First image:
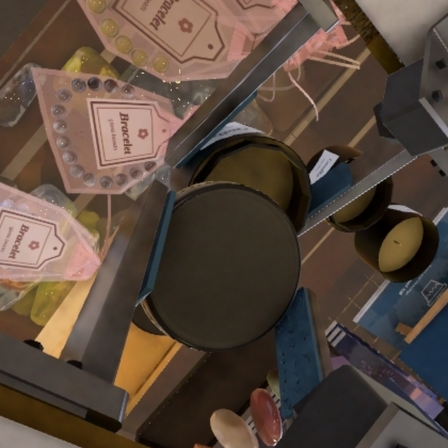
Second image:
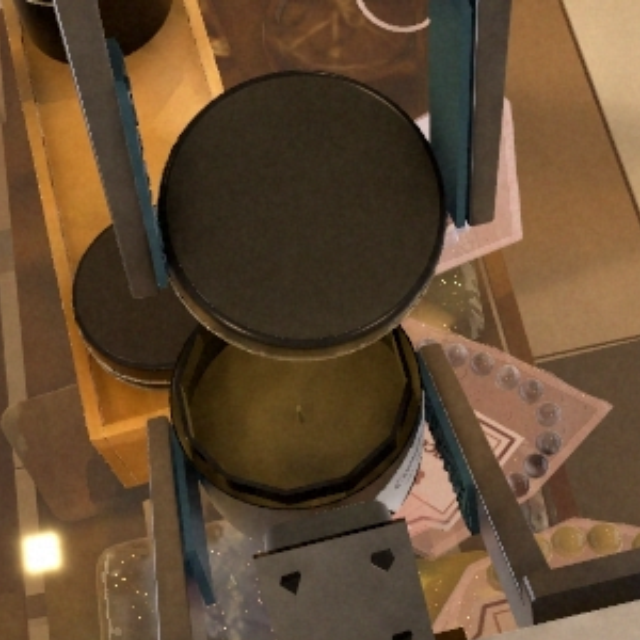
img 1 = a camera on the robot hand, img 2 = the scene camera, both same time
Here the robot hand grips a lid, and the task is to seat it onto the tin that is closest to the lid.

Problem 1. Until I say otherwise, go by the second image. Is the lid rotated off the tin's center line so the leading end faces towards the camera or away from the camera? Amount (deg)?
Away, 16.1 degrees
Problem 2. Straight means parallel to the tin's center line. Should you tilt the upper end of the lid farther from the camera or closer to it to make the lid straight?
farther
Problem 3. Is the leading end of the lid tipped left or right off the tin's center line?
Left
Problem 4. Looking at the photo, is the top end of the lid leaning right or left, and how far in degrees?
Right, 6.4°
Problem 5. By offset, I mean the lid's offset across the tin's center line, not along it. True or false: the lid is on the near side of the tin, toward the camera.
False
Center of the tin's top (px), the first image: (255, 206)
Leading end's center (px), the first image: (219, 265)
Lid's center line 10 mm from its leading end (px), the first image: (228, 269)
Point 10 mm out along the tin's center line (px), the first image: (262, 213)
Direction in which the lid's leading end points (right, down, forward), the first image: [-0.43, -0.09, 0.90]
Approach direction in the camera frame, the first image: [-0.34, -0.38, 0.86]
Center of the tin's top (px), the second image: (290, 382)
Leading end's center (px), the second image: (299, 219)
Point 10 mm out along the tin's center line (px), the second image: (286, 365)
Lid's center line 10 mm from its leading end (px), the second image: (302, 205)
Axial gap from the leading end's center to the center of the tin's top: 30 mm
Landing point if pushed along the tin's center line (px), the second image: (311, 282)
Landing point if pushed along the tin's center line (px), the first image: (202, 236)
